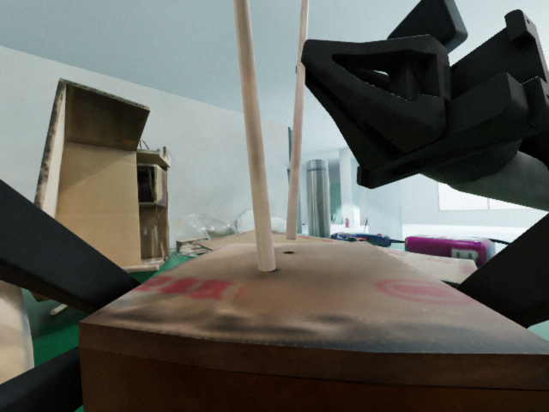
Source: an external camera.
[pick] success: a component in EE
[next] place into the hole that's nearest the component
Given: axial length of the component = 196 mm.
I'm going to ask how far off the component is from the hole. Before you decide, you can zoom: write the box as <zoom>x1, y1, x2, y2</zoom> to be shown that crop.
<zoom>240, 170, 350, 280</zoom>
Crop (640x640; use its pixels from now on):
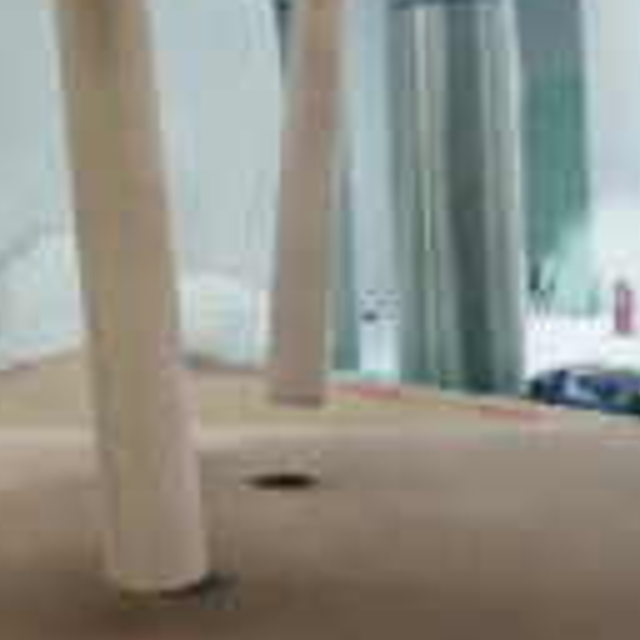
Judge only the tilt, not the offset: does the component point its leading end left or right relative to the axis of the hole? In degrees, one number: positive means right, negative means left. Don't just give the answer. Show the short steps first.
Leading end at (296, 405)
20 mm back along its center line: (311, 139)
If it were straight, that would be at (286, 127)
The difference has a component of 26.3 px right
At about 13.58 px/mm, that's 26.3 / 13.58 = 1.9 mm
Its rear end leans asin(1.9 / 20) = 5° that way, so its leading end points left
So: -5
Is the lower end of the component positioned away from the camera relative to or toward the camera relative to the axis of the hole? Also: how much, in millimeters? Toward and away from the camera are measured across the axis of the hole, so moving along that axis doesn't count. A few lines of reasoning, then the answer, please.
Leading end at (296, 405), hole at (281, 482)
Gap along the axis ≈ 4.7 mm
Pushed straight in, it lands at (298, 472)
Its miss has a component of 9.9 px away from the camera
Scale that way ≈ 2.92 px/mm
Offset = 9.9 / 2.92 = 3.4 mm
So: 3.4 mm away
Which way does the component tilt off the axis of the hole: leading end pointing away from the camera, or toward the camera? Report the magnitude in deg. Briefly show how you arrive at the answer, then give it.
If it were straight, the component would be seen about 82° from end-on
It's seen about 95° from end-on
Its rear end leans 95 - 82 = 13° away from the camera, so its leading end points toward the camera
So: 13 deg toward
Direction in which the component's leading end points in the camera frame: [-0.08, 0.97, -0.24]
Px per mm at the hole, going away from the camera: 3.0
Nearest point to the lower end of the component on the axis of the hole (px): (278, 413)
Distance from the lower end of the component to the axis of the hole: 3.6 mm
